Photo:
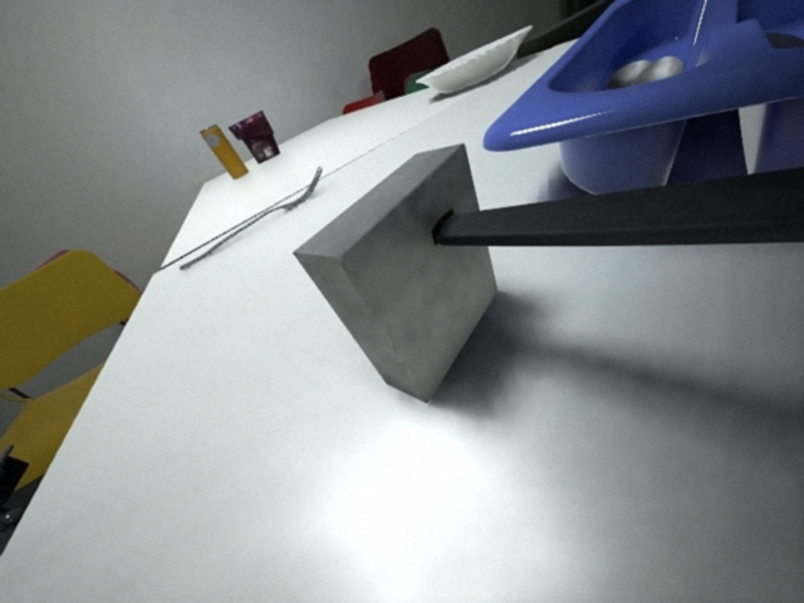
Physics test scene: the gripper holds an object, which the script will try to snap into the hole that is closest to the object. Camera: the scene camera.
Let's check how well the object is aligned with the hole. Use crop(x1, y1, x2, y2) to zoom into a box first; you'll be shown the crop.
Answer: crop(430, 120, 630, 320)
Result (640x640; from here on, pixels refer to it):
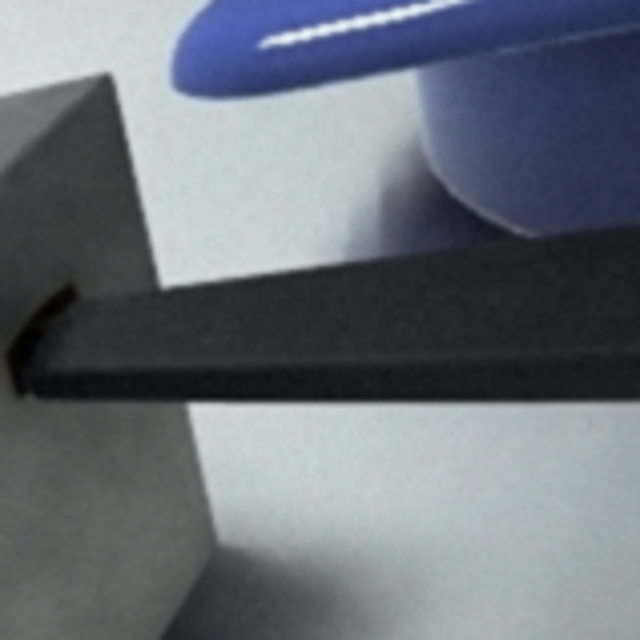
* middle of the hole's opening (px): (45, 337)
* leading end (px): (45, 349)
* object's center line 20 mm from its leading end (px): (283, 330)
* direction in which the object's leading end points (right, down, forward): [-0.71, -0.11, 0.69]
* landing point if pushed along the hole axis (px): (31, 349)
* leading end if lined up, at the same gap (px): (59, 337)
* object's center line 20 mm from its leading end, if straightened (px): (286, 349)
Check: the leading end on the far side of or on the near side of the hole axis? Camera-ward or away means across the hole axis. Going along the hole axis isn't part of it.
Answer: near side
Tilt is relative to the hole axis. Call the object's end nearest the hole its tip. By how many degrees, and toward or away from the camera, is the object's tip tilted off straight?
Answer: 2 degrees, away from the camera.
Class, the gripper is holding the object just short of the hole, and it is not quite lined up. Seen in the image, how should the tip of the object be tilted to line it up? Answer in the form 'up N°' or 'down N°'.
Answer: up 4°
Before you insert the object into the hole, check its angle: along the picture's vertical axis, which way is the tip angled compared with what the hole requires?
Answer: Down
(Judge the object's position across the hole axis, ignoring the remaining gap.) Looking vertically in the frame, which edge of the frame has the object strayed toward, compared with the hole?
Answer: The bottom edge
